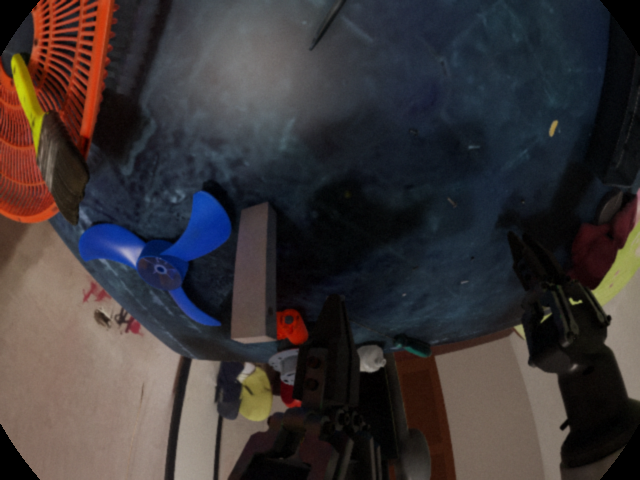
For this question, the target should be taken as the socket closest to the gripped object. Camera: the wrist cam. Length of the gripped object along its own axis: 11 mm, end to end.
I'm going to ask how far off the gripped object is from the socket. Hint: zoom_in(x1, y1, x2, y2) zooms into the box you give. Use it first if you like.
zoom_in(240, 240, 350, 350)
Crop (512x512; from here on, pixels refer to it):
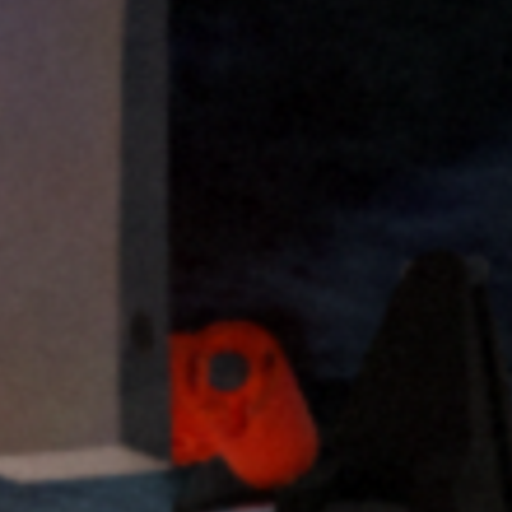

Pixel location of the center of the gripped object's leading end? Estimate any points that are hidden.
(403, 290)

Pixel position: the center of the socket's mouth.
(142, 334)

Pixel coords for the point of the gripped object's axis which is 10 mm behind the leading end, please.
(481, 267)

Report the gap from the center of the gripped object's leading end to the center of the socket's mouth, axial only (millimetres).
34.3 mm

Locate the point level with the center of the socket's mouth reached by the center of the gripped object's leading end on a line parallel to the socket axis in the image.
(147, 332)

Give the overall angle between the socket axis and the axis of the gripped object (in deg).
5 degrees
